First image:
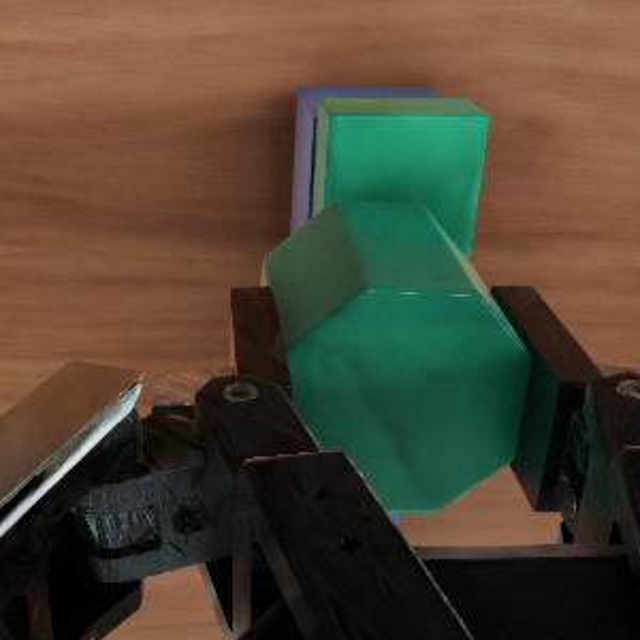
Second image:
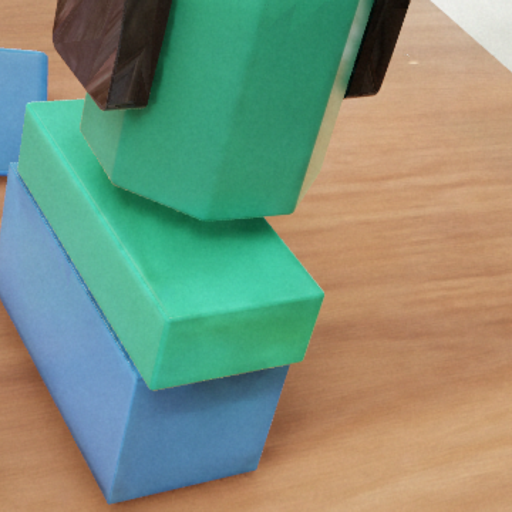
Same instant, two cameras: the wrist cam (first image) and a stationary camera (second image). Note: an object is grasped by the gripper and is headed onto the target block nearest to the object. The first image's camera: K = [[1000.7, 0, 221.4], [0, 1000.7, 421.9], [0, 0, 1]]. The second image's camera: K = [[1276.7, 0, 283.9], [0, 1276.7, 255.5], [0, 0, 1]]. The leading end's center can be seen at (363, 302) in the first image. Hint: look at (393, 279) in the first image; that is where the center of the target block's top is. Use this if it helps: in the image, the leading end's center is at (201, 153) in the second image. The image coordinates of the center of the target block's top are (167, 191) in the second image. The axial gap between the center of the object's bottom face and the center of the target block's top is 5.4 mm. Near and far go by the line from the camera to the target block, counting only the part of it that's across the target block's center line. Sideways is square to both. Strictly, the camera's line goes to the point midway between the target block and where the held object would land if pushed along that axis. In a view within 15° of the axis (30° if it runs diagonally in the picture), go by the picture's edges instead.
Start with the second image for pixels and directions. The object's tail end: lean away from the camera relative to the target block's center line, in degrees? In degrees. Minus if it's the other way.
0.5

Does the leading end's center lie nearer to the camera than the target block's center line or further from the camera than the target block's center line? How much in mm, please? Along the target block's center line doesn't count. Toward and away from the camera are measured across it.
5.6 mm further

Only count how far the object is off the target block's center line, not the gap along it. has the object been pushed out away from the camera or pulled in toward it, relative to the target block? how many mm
pushed out away from the camera, 5.6 mm

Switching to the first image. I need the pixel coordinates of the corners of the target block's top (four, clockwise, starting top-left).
(328, 113), (492, 114), (447, 419), (308, 420)

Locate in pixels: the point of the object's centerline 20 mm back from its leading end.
(380, 350)

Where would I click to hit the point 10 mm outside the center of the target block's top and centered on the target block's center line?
(403, 299)

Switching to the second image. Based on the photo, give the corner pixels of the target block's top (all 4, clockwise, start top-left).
(23, 99), (168, 91), (329, 294), (167, 320)

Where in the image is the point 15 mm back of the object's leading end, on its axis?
(221, 75)

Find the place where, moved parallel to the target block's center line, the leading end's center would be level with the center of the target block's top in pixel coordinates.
(195, 179)

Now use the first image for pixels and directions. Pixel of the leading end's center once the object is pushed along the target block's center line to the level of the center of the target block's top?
(358, 291)

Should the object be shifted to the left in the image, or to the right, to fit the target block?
It should be shifted to the right.

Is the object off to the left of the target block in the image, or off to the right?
It's off to the left.
